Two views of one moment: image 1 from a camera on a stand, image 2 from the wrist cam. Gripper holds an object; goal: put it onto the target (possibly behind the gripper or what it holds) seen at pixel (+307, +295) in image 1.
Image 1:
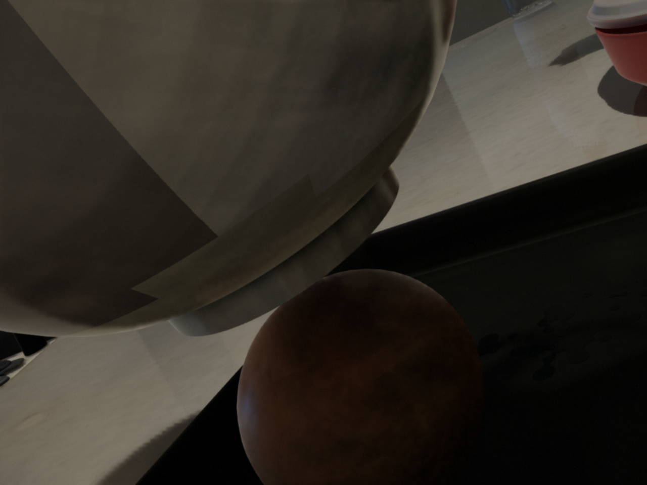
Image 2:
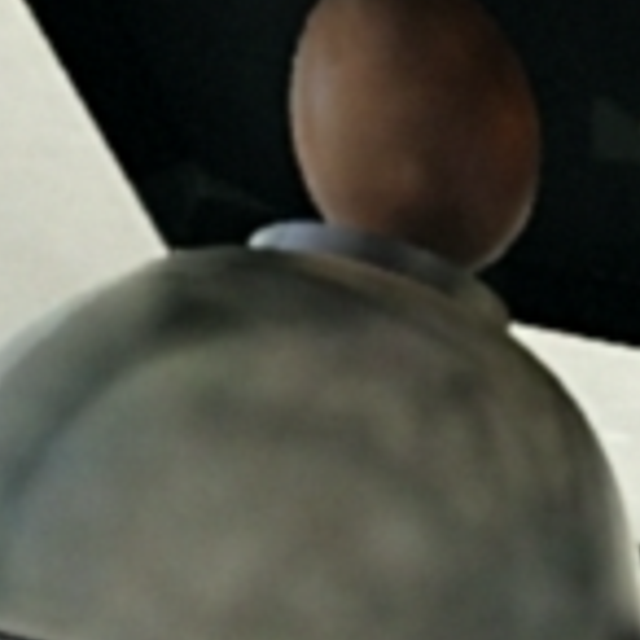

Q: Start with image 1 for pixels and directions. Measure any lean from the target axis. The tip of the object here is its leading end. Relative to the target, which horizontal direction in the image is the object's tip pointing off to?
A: Right
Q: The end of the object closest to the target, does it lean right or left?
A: It leans right.
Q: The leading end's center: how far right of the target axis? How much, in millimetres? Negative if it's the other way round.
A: 0.3
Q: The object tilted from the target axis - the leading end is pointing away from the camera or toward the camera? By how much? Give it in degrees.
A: away, 6°
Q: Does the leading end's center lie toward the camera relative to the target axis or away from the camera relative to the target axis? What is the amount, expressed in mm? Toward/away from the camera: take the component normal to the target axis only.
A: toward, 0.6 mm
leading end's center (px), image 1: (283, 246)
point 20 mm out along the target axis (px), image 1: (253, 193)
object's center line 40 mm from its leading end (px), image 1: (140, 42)
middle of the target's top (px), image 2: (394, 245)
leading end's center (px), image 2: (384, 295)
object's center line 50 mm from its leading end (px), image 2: (305, 578)
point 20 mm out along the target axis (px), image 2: (365, 344)
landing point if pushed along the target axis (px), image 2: (397, 247)
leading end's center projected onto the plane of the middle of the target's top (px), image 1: (309, 295)
